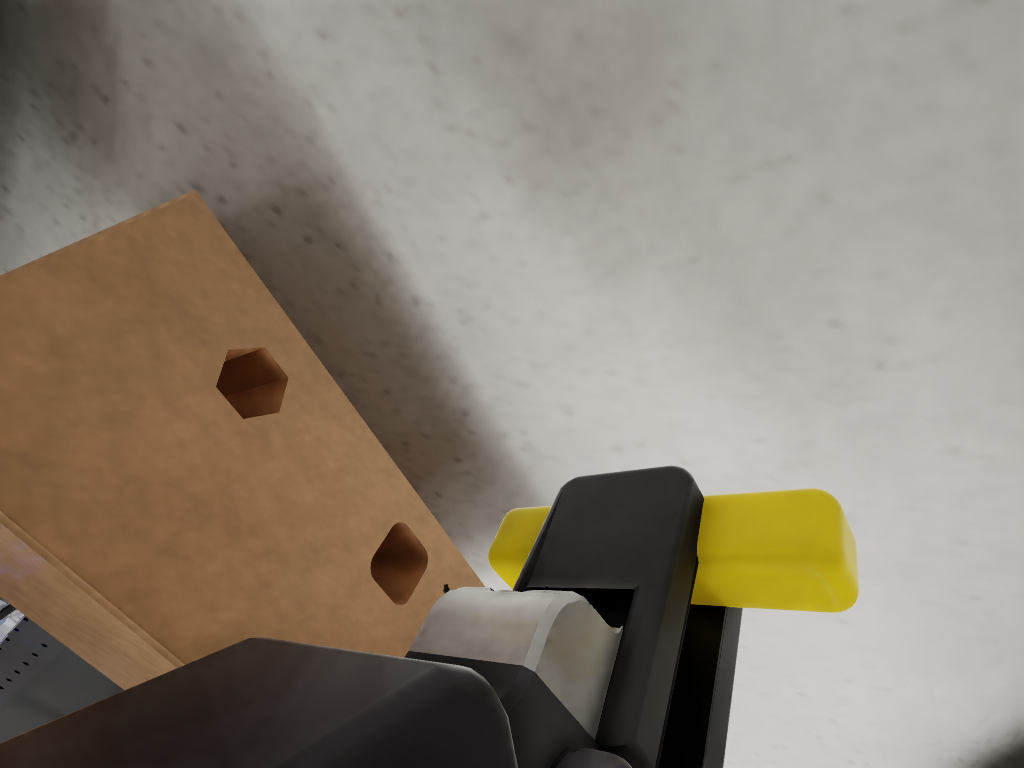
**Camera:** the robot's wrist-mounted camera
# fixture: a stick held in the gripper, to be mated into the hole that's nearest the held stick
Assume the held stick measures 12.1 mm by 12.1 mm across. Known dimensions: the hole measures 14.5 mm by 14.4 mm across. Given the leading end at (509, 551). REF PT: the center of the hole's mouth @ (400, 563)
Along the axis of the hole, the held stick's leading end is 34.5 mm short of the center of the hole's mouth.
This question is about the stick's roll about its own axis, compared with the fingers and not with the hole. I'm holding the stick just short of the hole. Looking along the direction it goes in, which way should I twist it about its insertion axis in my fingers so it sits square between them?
Clockwise
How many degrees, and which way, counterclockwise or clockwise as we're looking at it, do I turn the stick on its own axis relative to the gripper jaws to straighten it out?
5 degrees clockwise
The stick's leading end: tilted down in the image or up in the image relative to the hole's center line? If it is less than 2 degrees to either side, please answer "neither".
neither
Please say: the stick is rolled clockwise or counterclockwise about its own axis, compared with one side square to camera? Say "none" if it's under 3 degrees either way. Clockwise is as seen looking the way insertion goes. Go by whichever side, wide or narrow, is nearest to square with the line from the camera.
clockwise
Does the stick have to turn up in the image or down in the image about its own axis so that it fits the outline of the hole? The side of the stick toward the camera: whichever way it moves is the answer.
up
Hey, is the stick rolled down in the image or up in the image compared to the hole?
down
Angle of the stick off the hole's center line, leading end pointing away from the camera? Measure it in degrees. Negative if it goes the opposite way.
6
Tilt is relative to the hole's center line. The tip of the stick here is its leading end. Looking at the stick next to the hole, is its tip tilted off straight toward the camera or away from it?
Its tip is tilted off away from the camera.
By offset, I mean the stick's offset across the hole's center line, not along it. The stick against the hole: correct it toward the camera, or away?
away
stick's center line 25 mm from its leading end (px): (637, 550)
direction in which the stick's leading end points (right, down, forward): [-0.77, 0.19, 0.62]
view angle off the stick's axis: 50 degrees
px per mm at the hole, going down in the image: 4.8
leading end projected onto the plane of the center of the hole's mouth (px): (373, 553)
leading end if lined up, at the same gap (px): (534, 562)
